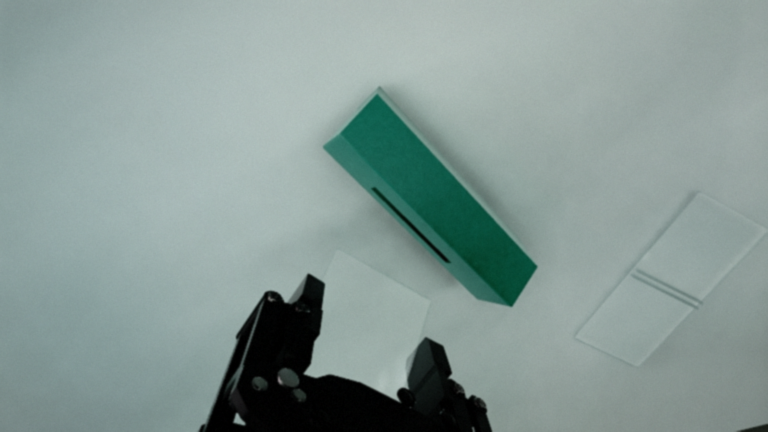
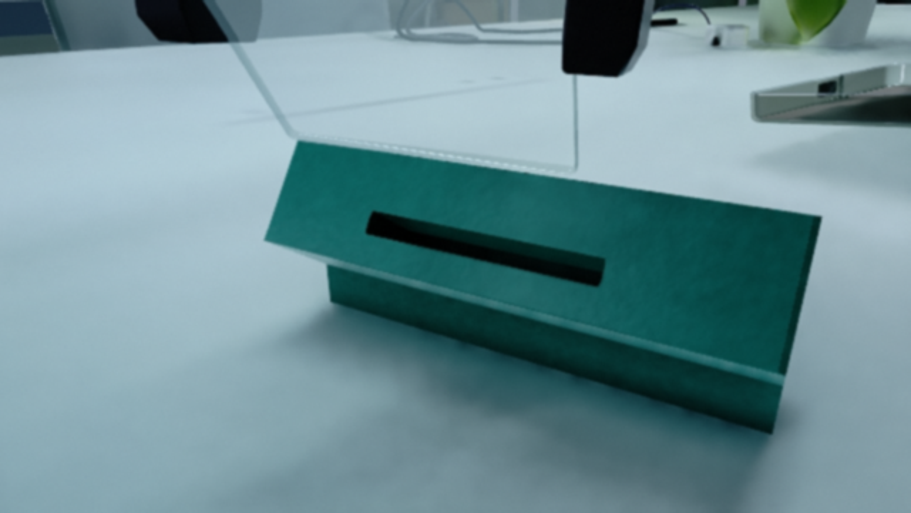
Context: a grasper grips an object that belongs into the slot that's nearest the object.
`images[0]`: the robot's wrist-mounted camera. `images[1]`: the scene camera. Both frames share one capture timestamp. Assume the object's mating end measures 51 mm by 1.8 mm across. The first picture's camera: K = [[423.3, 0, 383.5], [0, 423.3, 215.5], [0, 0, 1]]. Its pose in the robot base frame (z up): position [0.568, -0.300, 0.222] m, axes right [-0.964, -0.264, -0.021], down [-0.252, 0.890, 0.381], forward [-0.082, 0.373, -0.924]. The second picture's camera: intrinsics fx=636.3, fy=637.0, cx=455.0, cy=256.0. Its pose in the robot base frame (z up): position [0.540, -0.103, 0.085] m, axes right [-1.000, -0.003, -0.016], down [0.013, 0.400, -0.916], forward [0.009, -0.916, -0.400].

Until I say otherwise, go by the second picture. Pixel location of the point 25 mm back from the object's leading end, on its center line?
[384, 38]
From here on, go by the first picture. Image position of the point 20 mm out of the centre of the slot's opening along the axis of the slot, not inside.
[387, 258]
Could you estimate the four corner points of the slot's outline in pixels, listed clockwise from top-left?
[370, 188], [375, 187], [452, 263], [446, 262]
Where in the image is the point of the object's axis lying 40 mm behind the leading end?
[352, 361]
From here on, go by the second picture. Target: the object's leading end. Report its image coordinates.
[425, 153]
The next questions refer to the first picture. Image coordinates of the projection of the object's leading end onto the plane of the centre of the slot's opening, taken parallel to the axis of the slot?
[422, 227]
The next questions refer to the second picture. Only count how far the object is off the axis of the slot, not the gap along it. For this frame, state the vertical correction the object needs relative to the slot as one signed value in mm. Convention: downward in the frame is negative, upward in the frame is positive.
-8.0 mm
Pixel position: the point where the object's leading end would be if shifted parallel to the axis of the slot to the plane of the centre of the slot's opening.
[489, 205]
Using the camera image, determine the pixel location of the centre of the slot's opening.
[473, 244]
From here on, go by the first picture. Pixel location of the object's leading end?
[386, 274]
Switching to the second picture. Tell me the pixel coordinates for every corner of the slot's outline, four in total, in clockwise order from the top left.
[371, 210], [606, 258], [599, 287], [364, 233]
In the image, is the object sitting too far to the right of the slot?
Yes
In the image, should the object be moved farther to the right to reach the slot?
No
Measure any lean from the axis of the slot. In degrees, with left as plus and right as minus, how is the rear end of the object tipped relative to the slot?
-15°
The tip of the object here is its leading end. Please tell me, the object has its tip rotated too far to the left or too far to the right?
Too far to the left.
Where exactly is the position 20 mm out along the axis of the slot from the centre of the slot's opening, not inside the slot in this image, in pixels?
[427, 216]
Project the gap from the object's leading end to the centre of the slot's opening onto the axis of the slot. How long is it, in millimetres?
28.0 mm
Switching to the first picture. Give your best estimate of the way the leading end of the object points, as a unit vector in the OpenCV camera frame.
[0.33, -0.79, 0.51]
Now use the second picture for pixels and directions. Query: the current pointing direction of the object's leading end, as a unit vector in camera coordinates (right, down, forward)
[0.18, 0.47, 0.86]
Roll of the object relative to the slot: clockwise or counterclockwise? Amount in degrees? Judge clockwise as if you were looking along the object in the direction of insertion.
counterclockwise, 7°
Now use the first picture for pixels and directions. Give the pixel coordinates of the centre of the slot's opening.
[412, 226]
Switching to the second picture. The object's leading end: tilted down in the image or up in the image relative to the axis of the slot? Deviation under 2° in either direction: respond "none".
down
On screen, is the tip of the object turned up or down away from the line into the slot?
down
